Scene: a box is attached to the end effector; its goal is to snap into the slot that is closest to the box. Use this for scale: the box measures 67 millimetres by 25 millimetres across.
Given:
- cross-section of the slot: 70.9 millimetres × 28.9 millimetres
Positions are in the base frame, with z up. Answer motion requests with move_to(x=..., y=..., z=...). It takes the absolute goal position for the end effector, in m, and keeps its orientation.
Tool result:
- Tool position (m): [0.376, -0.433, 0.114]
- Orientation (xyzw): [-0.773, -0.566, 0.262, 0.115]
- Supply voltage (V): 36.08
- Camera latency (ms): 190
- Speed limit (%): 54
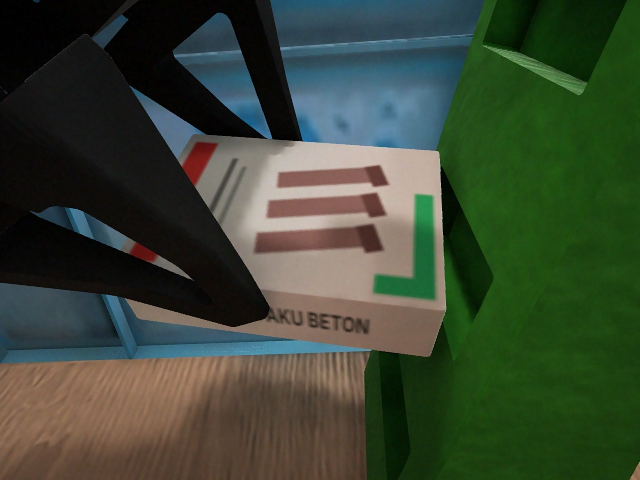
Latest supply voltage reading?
36.08 V
